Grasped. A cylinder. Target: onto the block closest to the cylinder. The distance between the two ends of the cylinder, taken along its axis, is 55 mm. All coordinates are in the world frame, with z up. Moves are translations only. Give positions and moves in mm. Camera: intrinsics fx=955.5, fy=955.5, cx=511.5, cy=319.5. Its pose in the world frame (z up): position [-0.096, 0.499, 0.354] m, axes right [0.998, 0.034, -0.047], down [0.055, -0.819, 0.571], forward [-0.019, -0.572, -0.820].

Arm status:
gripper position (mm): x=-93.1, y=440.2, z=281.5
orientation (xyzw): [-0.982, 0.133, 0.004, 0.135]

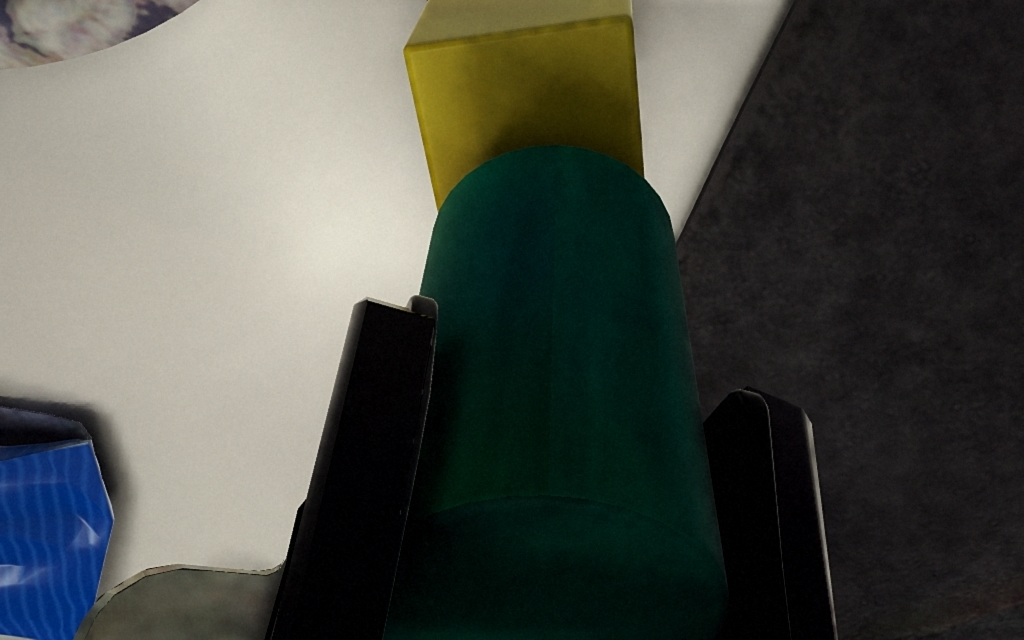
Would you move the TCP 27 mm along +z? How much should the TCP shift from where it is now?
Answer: x=0.0, y=0.0, z=27.0
